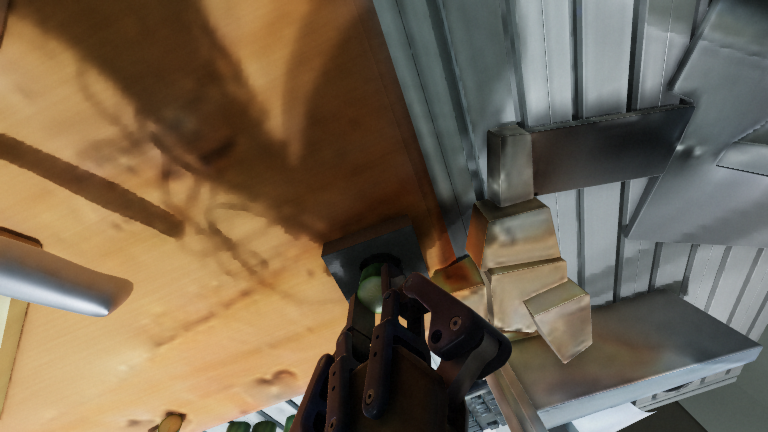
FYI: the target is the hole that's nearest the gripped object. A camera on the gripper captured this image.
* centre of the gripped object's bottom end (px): [380, 281]
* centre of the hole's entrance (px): [381, 271]
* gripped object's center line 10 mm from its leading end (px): [379, 287]
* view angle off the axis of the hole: 40°
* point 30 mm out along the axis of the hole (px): [385, 296]
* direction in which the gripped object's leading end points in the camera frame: [0.05, -0.30, 0.95]
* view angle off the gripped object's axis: 33°
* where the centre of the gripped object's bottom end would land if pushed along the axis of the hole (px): [379, 275]
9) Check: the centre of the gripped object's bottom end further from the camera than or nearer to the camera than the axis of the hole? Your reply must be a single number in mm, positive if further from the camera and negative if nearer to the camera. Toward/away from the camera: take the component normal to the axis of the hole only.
5.2
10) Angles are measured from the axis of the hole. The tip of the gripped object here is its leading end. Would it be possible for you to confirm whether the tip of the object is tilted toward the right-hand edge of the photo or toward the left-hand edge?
It is tilted toward the right-hand edge.
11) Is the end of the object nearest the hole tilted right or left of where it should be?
right
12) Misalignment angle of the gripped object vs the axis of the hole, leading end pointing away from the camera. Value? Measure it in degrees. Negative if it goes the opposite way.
11
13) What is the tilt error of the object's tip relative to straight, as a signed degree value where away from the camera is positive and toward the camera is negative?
+11°
